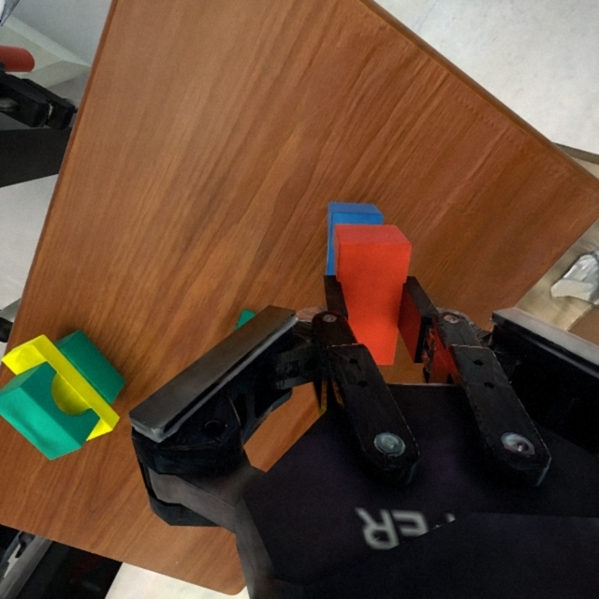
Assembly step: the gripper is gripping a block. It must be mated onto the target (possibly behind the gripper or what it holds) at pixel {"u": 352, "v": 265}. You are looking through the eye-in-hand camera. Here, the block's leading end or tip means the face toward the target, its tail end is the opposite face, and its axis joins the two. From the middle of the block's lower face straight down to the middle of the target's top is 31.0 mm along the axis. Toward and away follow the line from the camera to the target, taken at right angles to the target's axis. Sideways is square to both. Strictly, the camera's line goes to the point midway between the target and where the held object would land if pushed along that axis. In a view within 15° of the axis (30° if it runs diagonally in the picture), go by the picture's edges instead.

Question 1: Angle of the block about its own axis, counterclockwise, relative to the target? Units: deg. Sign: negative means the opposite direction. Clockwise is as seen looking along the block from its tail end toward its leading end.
1
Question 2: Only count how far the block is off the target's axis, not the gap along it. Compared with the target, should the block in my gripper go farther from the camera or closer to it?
It should go farther from the camera.
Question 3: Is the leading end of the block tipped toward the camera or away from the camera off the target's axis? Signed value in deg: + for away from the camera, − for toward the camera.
0
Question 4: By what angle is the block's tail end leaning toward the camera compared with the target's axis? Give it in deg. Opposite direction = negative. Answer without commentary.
0
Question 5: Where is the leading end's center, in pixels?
[359, 282]
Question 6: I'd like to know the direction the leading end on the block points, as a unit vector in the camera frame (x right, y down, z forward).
[0.01, -0.44, 0.90]
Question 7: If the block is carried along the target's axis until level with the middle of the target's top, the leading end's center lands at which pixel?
[351, 261]
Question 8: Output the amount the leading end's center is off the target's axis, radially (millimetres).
2.6 mm
